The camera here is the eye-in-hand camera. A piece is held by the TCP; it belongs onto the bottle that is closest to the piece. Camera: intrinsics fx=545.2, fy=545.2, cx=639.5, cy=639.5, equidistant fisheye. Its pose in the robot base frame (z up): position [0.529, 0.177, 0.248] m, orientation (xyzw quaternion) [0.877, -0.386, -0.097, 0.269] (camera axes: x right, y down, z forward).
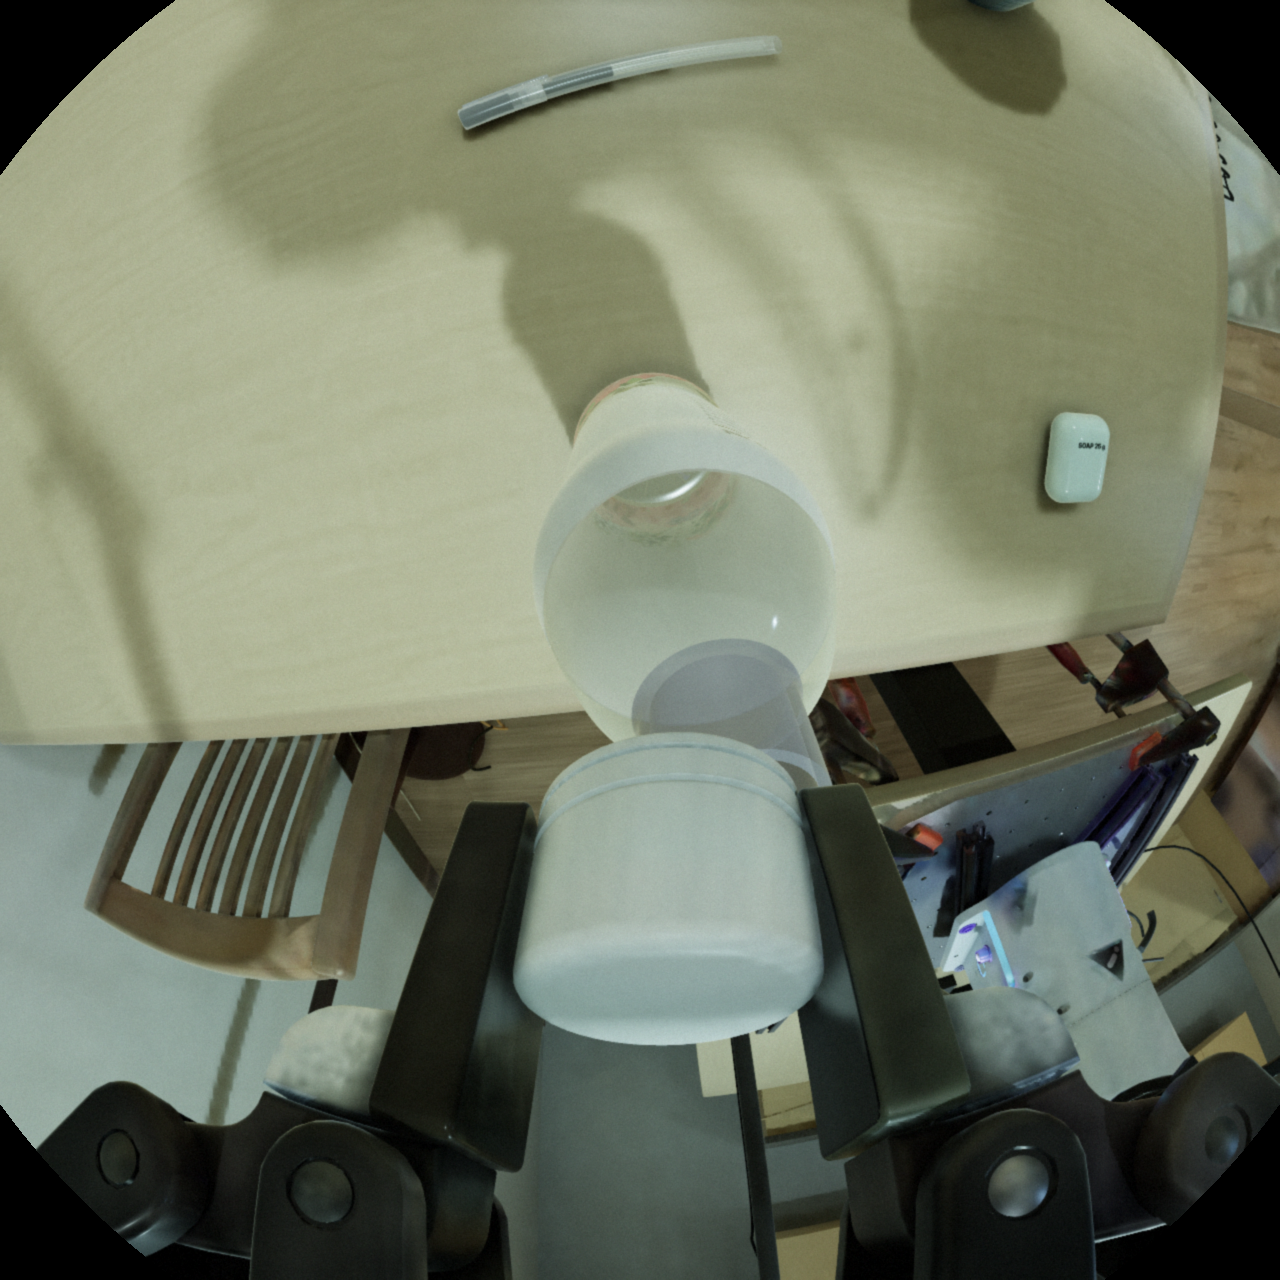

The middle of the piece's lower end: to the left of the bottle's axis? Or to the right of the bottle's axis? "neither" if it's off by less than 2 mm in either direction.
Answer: left
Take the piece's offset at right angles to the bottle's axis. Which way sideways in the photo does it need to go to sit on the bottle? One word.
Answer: right
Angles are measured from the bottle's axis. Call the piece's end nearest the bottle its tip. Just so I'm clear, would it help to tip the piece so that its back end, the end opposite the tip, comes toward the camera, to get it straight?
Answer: No
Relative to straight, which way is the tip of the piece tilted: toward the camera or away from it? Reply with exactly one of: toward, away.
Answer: away
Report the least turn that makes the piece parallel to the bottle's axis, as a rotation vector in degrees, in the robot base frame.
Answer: [4, 0, 0]
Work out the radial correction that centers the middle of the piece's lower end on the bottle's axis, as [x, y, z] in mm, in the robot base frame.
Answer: [5.0, -7.8, 0.0]
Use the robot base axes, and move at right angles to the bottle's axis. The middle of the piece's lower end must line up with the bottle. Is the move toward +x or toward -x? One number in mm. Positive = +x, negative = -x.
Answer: +5.0
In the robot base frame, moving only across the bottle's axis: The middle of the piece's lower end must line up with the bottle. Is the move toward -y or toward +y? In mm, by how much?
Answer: -y, 7.8 mm
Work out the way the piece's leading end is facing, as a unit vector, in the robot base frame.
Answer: [0.01, -0.07, -1.00]
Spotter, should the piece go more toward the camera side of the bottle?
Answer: No
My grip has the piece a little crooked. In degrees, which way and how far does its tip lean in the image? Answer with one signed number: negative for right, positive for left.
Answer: -2.6°
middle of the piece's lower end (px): (670, 825)
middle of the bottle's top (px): (739, 818)
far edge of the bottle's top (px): (743, 869)
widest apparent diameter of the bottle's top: 195 px
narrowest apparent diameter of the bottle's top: 116 px
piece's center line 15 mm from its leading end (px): (673, 934)
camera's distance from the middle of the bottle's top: 7.1 cm
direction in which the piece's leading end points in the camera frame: [0.02, -0.51, 0.86]
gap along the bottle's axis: 1.8 mm
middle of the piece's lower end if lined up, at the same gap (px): (742, 829)
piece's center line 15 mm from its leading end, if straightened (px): (680, 936)
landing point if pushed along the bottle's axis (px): (669, 814)
